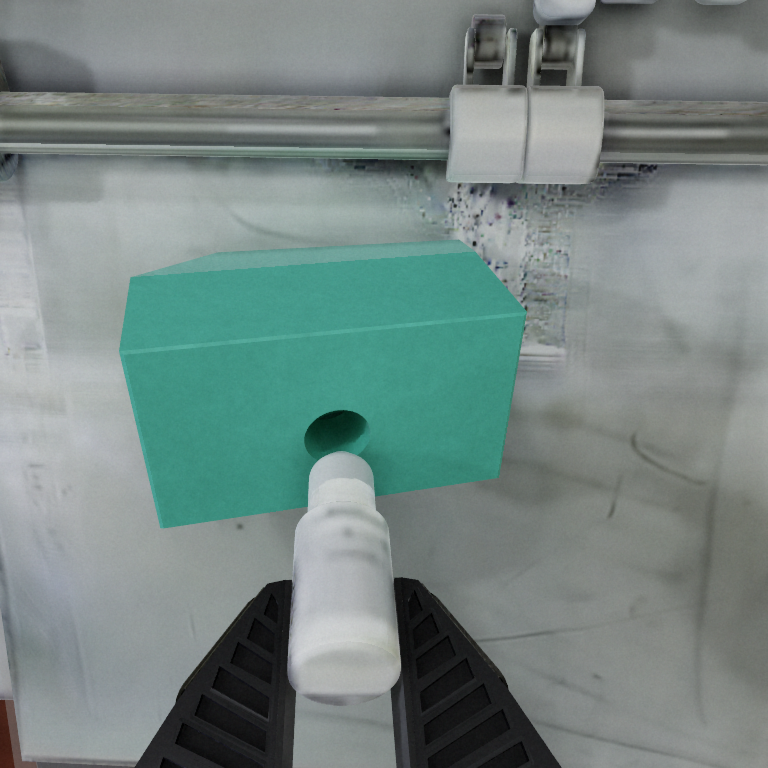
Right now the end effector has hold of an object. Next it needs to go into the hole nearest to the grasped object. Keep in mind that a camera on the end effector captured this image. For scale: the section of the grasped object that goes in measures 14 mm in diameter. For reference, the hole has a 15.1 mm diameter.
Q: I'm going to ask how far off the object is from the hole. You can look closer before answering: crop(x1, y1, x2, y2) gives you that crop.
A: crop(190, 420, 510, 740)
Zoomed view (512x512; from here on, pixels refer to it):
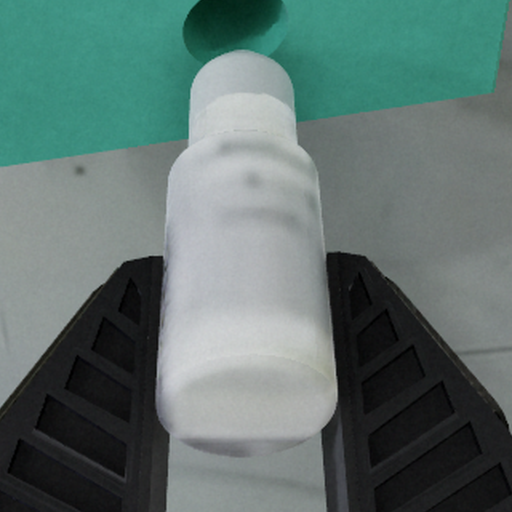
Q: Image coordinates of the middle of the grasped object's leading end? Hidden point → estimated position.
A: (241, 65)
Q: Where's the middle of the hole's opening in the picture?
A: (236, 27)
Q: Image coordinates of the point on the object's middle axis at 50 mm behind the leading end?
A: (247, 395)
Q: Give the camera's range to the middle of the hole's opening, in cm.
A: 15.1 cm
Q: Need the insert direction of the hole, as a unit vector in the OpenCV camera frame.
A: [-0.24, -0.56, 0.80]
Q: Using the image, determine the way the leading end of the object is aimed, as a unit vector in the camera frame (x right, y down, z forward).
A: [-0.06, -0.58, 0.81]
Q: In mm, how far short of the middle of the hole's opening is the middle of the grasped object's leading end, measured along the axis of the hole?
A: 3 mm
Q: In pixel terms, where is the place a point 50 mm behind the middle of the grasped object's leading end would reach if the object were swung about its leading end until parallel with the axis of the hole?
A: (330, 380)
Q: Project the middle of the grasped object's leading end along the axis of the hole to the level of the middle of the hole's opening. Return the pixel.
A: (237, 51)
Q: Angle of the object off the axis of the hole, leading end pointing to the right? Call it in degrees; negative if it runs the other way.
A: 10
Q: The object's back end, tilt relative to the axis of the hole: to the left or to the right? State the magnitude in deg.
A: Left, 10°
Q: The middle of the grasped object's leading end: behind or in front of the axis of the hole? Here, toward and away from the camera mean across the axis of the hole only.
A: Behind
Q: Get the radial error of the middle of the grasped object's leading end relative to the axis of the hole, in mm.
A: 4 mm
